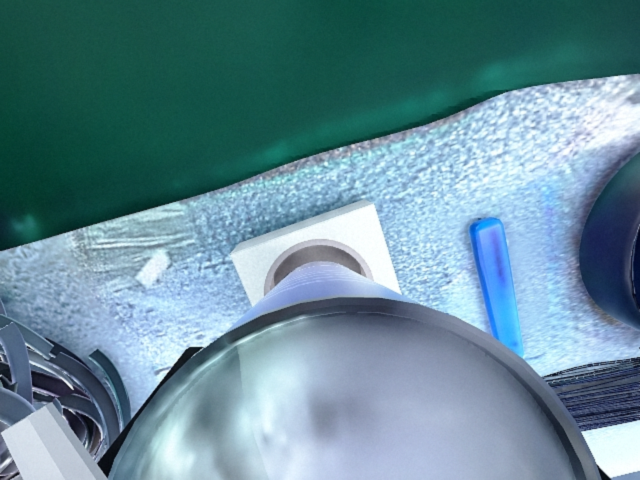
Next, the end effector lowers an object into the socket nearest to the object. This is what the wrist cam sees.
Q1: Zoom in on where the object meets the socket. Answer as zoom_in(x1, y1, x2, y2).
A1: zoom_in(130, 110, 500, 480)
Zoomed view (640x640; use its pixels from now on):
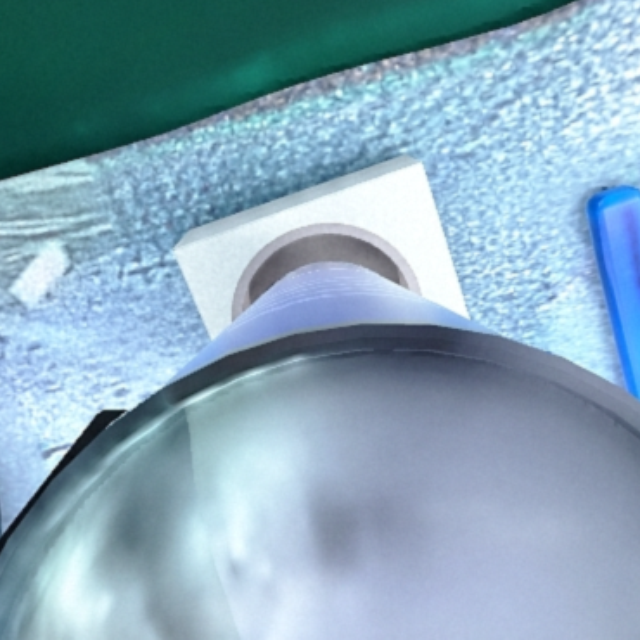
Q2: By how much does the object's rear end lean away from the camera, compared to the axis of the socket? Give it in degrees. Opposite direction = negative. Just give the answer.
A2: -14.9
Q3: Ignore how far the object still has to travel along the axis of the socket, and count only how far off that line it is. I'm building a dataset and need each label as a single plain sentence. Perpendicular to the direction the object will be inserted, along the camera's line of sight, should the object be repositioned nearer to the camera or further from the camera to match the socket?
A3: It should be repositioned nearer to the camera.
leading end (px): (331, 350)
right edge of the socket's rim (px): (413, 305)
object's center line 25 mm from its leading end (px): (334, 365)
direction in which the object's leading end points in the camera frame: [-0.02, 0.04, 1.00]
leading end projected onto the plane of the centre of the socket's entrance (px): (330, 336)
